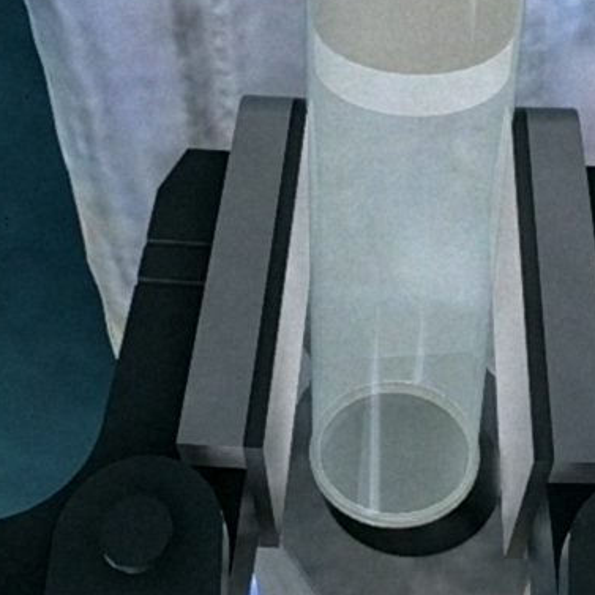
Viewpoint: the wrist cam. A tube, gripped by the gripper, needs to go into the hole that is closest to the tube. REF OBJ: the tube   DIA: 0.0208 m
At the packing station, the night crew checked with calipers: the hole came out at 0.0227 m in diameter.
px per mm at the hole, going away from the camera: 7.1
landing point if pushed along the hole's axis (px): (394, 469)
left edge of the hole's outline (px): (319, 468)
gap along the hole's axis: 3.3 mm
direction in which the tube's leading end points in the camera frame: [-0.03, 0.83, 0.55]
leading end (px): (394, 453)
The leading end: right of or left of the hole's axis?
left
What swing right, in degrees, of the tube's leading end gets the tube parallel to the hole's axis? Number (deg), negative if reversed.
1.2
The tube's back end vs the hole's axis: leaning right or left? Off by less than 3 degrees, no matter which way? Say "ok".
ok
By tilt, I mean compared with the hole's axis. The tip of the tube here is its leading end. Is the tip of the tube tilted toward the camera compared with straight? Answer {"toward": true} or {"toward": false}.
{"toward": true}
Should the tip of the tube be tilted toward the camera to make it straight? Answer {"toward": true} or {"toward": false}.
{"toward": false}
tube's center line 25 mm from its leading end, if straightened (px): (396, 319)
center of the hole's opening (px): (410, 470)
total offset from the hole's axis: 2.1 mm
